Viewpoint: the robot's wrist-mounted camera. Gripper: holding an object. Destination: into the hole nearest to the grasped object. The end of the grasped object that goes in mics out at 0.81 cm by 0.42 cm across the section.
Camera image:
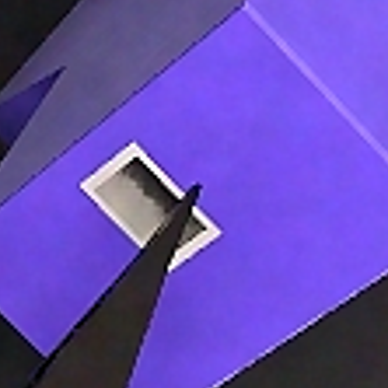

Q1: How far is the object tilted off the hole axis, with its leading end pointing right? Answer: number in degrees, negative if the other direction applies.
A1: 1
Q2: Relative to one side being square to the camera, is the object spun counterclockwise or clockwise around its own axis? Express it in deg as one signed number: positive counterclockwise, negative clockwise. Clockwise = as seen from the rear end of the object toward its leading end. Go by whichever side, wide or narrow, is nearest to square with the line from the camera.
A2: -20
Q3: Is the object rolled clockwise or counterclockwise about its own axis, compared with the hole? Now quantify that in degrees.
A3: 1 degree clockwise
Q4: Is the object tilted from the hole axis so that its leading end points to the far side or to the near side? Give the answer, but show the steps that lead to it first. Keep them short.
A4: If it were straight, the object would be seen about 35° from end-on
It's seen about 40° from end-on
Its rear end leans 40 - 35 = 5° to the far side, so its leading end points to the near side
=> Near side
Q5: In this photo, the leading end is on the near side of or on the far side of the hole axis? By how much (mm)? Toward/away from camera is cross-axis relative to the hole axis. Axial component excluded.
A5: 6.9 mm to the near side
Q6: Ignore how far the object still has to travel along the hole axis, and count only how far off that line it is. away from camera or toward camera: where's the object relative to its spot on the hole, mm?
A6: toward camera, 6.9 mm
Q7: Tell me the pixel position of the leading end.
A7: [195, 188]
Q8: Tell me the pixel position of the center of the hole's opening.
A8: [150, 209]
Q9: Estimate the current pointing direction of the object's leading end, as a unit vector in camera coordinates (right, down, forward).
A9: [0.43, -0.68, 0.59]
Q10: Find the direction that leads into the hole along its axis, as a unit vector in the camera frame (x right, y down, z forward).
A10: [0.39, -0.65, 0.66]
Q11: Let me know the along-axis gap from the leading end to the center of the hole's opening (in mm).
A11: 2.7
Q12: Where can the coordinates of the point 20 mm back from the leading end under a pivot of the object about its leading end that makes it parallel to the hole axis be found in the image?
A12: [135, 295]
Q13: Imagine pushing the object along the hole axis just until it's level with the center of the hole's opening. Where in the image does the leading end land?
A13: [202, 174]
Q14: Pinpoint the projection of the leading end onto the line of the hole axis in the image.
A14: [142, 222]
